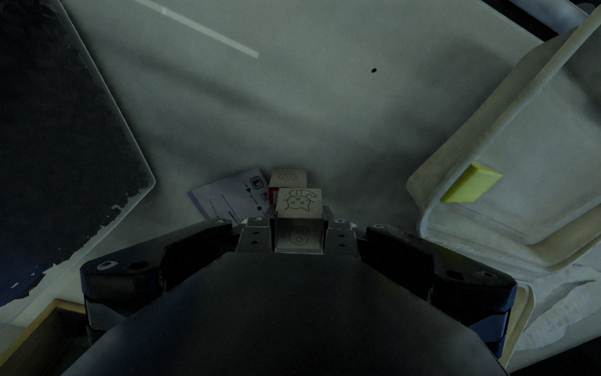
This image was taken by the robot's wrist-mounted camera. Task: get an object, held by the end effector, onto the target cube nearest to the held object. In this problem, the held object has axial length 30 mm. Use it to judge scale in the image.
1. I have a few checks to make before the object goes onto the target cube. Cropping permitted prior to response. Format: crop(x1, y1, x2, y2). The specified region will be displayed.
crop(240, 140, 360, 260)
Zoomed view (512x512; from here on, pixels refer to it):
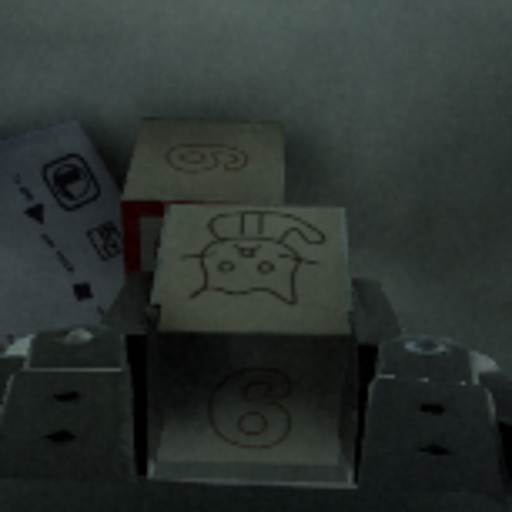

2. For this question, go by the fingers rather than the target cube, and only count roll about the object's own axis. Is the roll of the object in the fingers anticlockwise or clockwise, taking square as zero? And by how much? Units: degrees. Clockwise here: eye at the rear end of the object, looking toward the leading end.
1° anticlockwise

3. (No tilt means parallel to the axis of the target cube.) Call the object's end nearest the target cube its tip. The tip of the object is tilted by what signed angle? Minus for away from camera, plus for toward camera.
+5°

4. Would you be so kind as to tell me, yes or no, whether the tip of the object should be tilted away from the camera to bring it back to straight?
Yes

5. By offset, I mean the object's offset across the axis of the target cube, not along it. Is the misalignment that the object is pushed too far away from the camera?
No

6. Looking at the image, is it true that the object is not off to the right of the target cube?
No

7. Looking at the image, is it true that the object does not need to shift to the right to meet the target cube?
Yes

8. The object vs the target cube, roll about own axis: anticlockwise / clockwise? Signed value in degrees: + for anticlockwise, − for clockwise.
1

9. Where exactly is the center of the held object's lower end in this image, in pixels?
(254, 271)

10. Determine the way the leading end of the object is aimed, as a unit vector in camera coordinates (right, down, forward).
[0.02, -0.61, 0.79]

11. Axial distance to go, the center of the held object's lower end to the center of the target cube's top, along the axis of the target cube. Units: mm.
8.9 mm

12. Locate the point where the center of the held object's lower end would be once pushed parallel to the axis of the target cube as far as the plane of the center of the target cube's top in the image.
(256, 241)

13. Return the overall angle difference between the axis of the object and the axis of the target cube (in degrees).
5
